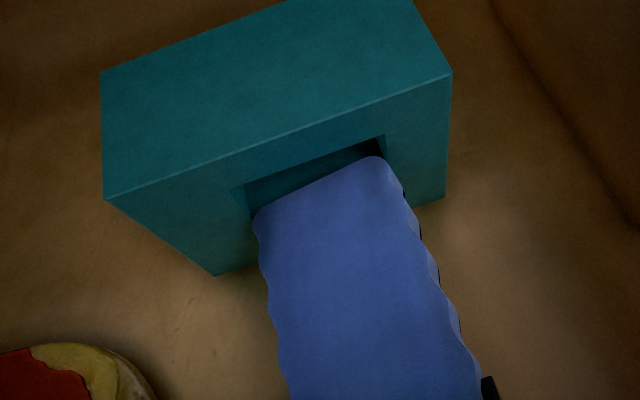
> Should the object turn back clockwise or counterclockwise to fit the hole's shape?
clockwise

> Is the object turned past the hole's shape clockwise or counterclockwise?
counterclockwise

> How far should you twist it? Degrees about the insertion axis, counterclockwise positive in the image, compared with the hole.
-11

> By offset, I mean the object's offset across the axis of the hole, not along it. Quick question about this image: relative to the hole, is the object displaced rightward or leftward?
It's displaced rightward.

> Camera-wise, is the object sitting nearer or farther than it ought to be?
farther

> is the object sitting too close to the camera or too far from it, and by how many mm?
too far from the camera, 8.3 mm

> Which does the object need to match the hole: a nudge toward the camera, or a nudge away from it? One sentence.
It needs a nudge toward the camera.
